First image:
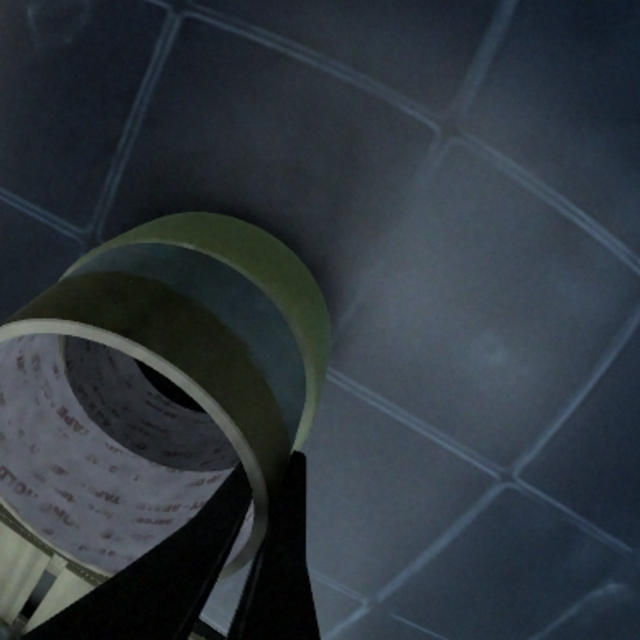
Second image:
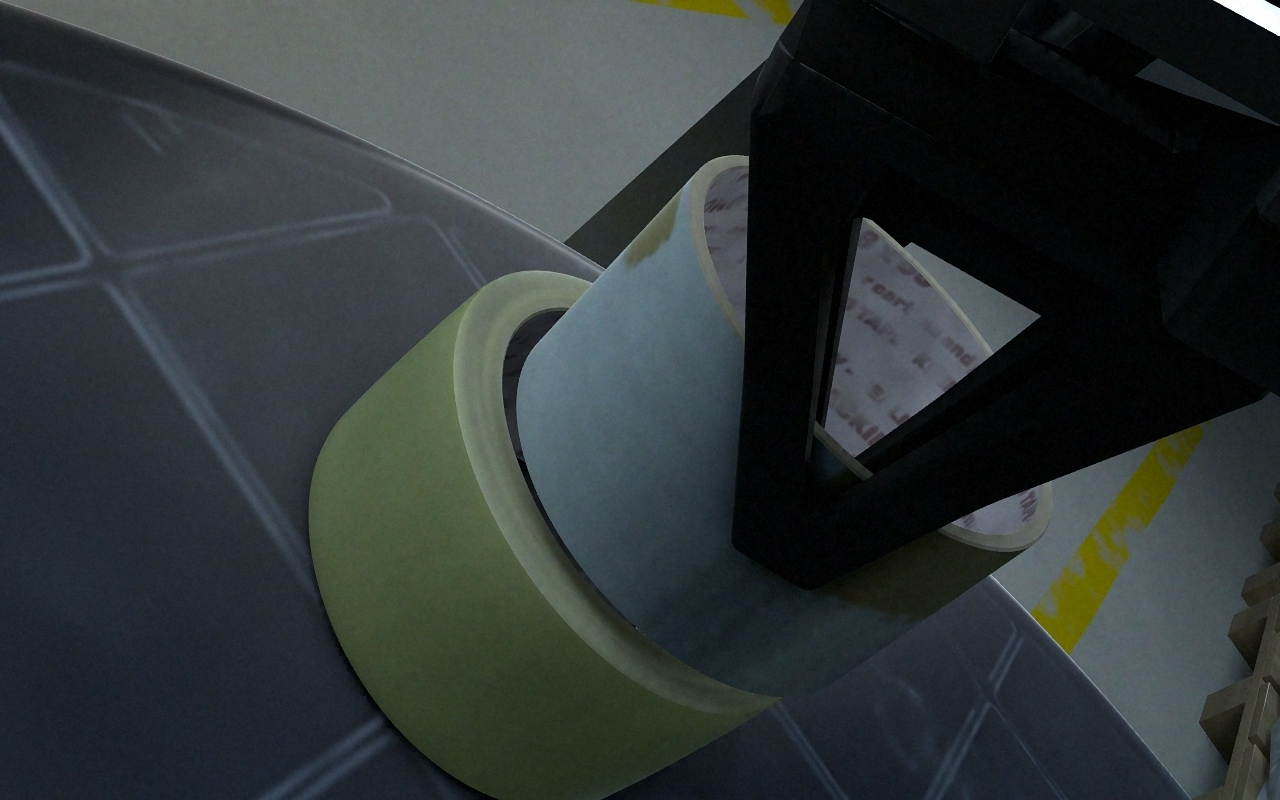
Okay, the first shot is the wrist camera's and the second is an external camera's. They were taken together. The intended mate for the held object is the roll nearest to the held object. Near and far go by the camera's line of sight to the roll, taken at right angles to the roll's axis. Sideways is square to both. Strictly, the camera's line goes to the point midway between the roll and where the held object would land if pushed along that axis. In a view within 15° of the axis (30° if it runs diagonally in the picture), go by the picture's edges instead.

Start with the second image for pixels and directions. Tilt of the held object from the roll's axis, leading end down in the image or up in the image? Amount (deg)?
down, 5 degrees
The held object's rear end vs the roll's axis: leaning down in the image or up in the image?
up
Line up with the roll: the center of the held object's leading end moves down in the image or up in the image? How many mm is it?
up, 8.1 mm
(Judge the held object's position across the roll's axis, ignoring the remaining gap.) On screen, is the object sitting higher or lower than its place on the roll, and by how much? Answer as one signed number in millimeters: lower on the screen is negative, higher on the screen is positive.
-8.1 mm
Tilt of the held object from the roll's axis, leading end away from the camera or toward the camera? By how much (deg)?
away, 1 degree
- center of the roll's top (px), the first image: x=164, y=385
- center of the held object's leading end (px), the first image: x=168, y=374
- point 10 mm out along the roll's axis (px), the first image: x=152, y=400
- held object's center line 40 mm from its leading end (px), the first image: x=109, y=456
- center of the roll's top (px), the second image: x=656, y=474
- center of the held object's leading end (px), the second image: x=699, y=495
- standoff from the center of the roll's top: 5.3 mm
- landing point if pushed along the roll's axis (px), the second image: x=680, y=509
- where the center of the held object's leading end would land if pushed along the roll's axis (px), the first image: x=174, y=367
